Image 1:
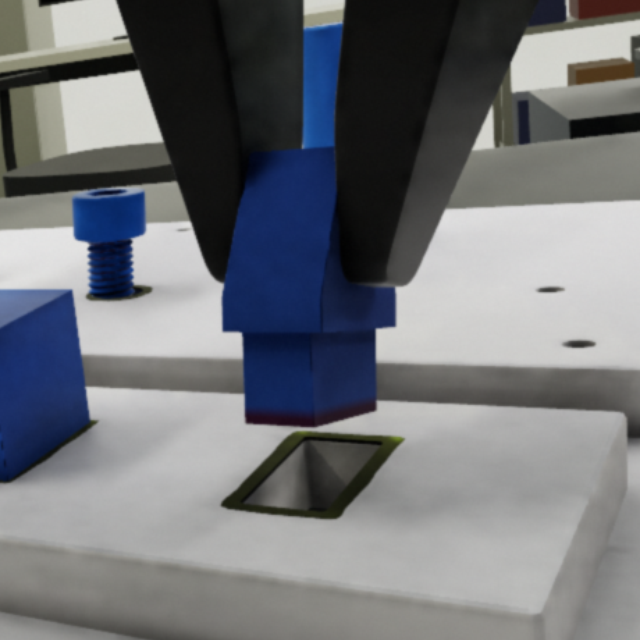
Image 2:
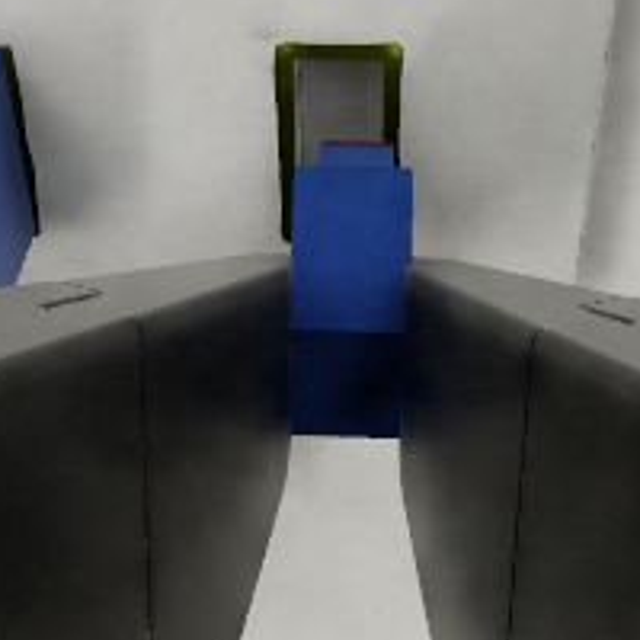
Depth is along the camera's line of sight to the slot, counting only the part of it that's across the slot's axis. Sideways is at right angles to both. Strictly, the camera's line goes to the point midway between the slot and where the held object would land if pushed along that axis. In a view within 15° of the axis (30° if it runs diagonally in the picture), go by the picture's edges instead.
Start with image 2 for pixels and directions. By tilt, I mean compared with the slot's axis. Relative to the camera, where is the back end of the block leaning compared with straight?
Toward the camera
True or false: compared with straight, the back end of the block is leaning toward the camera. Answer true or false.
true
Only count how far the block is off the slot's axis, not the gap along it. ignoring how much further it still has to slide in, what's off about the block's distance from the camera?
it's too far
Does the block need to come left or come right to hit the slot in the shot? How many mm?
Left, 1.9 mm
